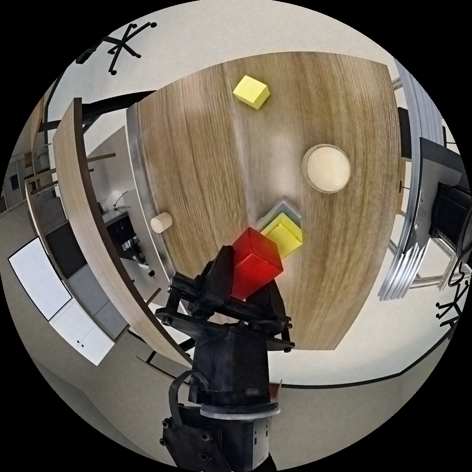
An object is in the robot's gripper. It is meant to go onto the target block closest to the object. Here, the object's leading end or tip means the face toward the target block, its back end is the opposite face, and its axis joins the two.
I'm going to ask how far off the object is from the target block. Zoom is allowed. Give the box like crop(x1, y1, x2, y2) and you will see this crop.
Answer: crop(190, 190, 350, 350)
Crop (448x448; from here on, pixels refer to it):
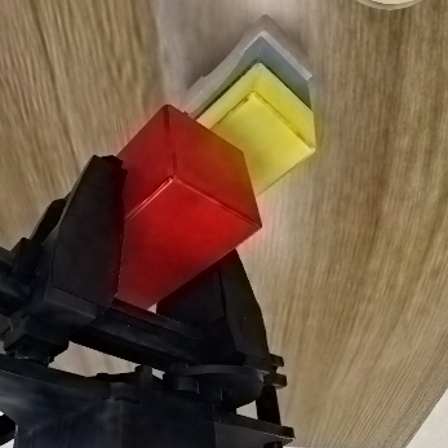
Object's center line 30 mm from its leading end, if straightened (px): [113, 250]
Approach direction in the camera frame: [0.30, -0.45, 0.84]
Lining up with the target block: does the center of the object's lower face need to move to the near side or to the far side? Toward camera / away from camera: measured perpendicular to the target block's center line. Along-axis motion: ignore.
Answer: Near side
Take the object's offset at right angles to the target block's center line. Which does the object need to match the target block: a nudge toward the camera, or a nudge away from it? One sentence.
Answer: It needs a nudge toward the camera.
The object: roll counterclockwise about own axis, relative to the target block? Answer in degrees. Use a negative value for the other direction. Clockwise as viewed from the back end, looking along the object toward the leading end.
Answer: 0
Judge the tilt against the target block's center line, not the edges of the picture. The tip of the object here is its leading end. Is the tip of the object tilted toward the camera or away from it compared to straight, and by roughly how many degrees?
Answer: Toward the camera, 4°
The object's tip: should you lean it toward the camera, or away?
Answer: away
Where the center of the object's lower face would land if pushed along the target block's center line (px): [154, 165]
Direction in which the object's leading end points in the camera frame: [0.02, -0.59, 0.81]
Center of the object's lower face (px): [143, 188]
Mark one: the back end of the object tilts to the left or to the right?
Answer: right
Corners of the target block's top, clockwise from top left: [133, 196], [253, 88], [319, 151], [193, 245]
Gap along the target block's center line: 14.0 mm
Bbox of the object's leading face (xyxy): [54, 99, 245, 254]
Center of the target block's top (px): [221, 176]
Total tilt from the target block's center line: 18 degrees
